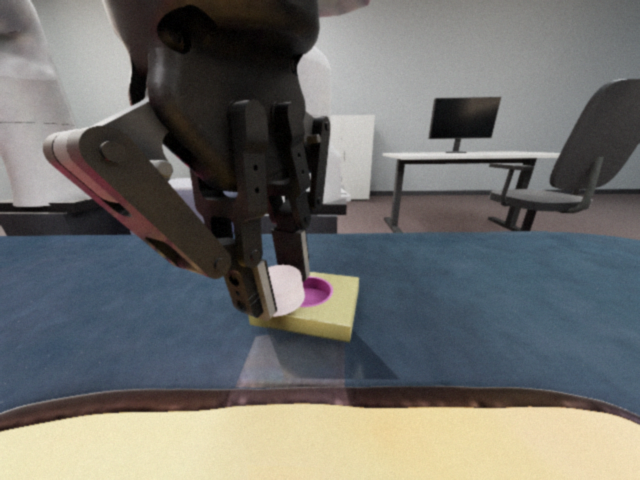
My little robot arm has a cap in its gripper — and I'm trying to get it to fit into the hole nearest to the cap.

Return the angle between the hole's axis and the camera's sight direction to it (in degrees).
56 degrees
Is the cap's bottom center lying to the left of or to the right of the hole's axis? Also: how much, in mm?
left, 18.2 mm
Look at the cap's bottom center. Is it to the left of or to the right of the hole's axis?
left
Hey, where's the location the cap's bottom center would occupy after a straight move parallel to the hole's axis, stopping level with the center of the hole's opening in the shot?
(281, 302)
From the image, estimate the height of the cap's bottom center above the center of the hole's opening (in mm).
3.1 mm
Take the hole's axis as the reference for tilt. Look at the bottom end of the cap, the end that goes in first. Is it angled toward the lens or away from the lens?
away
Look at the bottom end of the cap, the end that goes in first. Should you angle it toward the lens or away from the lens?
toward
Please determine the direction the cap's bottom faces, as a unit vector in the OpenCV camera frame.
[0.10, 0.89, 0.44]
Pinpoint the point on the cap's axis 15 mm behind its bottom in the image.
(276, 280)
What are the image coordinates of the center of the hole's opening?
(306, 290)
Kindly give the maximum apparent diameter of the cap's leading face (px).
50 px
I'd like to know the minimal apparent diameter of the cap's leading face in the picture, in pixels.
31 px
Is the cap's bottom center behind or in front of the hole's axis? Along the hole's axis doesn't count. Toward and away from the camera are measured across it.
in front
